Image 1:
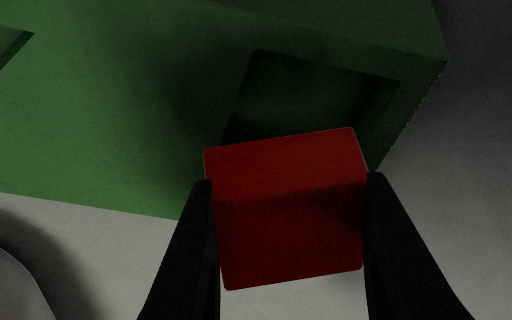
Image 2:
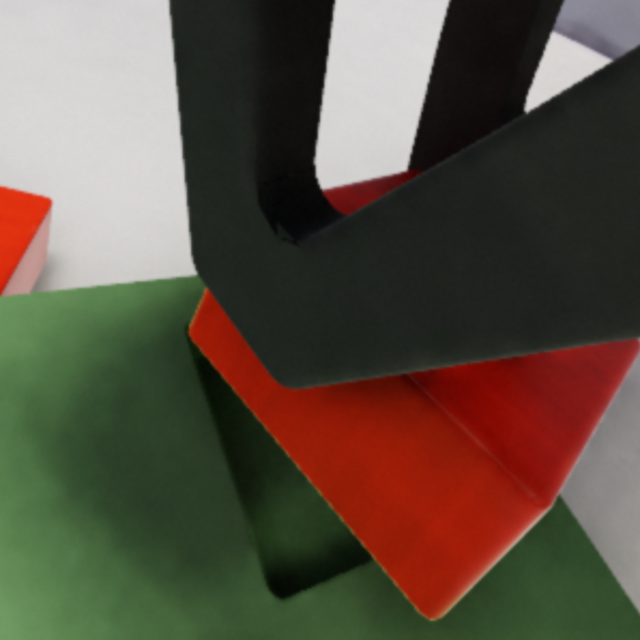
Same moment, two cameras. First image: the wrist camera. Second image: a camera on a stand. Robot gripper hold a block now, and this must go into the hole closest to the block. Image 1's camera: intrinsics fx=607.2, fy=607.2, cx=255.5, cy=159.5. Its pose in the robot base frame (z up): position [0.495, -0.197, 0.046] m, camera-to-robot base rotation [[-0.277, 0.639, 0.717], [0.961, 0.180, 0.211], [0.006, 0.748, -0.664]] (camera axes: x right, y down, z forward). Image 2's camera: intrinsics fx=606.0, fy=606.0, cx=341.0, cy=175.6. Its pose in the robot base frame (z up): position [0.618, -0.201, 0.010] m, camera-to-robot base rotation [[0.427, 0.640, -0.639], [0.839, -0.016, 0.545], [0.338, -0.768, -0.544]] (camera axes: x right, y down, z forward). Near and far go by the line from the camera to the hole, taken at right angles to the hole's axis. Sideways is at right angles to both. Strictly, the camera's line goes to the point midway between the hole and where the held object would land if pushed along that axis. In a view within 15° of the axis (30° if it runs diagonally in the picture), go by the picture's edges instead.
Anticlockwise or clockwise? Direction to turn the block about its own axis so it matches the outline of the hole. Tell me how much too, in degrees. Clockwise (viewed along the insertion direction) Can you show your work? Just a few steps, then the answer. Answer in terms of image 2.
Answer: Across its leading end, its midline runs from (290, 287) to (511, 512)
Matched to the hole, that would run from (323, 281) to (480, 537)
So it's rolled about 20° anticlockwise
Final answer: 20° clockwise
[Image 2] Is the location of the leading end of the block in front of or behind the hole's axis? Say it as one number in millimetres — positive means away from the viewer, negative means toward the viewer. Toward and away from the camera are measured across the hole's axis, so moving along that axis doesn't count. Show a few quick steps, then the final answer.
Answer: Image 2: leading end at (388, 388), hole at (345, 407)
Image 1: leading end at (280, 185), hole at (304, 119)
Let g be the gap along the axis, d the offset away from image 2's camera, and s the offset to the right in image 2
s ≈ 3.0 mm
In image 2 it looks 4.1 mm out along the axis: 0.63 g + 0.78 d - 0.02 s = 4.1
In image 1 it looks 14.1 mm out along the axis: 0.71 g - 0.14 d + 0.7 s = 14.1
Solving: g = 15.5 mm, d = -7.2 mm
Final answer: -7.2
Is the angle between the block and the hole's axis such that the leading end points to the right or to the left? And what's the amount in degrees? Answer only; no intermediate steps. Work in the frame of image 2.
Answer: 1° left
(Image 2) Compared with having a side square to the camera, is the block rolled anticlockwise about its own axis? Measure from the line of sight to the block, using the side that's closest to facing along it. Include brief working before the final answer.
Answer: Across its leading end, its midline runs from (290, 287) to (511, 512)
Square to the camera, that would run from (272, 297) to (520, 490)
So it's rolled about 12° clockwise
Final answer: no
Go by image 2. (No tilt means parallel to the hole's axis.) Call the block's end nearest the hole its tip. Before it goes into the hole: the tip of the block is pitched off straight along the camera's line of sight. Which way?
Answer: Toward the lens
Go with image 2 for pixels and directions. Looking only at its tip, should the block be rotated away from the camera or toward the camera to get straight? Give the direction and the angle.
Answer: Away from the camera, 8°
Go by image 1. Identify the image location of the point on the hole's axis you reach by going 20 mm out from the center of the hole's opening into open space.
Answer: (309, 186)
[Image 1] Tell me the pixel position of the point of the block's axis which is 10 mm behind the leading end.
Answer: (288, 220)
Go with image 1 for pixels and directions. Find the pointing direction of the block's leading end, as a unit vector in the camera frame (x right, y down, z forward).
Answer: [-0.15, -0.72, 0.68]
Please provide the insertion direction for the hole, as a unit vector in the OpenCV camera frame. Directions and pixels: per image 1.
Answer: [-0.01, -0.75, 0.66]
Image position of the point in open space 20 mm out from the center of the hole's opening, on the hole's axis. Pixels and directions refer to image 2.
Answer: (406, 306)
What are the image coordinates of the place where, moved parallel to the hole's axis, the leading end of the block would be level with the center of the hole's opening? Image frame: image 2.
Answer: (338, 463)
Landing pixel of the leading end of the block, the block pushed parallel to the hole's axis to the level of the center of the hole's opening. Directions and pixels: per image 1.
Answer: (278, 135)
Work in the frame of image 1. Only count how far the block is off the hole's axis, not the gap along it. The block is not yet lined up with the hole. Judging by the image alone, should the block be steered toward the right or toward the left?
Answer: Toward the right
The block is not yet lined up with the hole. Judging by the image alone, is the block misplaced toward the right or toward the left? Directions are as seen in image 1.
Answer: Toward the left
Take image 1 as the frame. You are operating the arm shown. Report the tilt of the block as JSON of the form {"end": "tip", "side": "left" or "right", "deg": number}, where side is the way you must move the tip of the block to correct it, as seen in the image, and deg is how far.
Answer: {"end": "tip", "side": "right", "deg": 8}
